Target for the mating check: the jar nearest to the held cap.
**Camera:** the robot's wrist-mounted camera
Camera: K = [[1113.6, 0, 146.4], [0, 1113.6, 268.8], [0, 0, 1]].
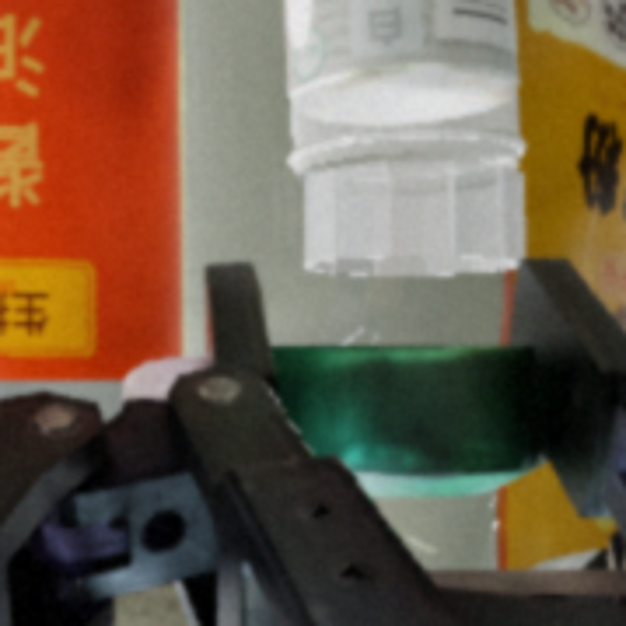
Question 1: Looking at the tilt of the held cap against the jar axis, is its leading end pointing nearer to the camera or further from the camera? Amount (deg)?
nearer, 2°

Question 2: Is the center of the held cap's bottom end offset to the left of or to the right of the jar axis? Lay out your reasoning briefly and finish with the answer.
Leading end at [388, 346], jar at [410, 267]
Gap along the axis ≈ 13.7 mm
Pushed straight on, it lands at [386, 252]
Its miss has a component of 23.4 px to the left
Scale that way ≈ 6.57 px/mm
Offset = 23.4 / 6.57 = 3.6 mm
Final answer: left

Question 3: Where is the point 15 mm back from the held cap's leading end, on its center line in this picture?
[390, 450]

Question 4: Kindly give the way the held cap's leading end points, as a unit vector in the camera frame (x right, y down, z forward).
[-0.01, -1.00, 0.06]

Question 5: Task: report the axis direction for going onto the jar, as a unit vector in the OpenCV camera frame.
[0.00, -1.00, 0.09]

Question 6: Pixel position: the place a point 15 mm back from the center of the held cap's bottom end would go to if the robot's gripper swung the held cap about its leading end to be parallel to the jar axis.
[390, 451]
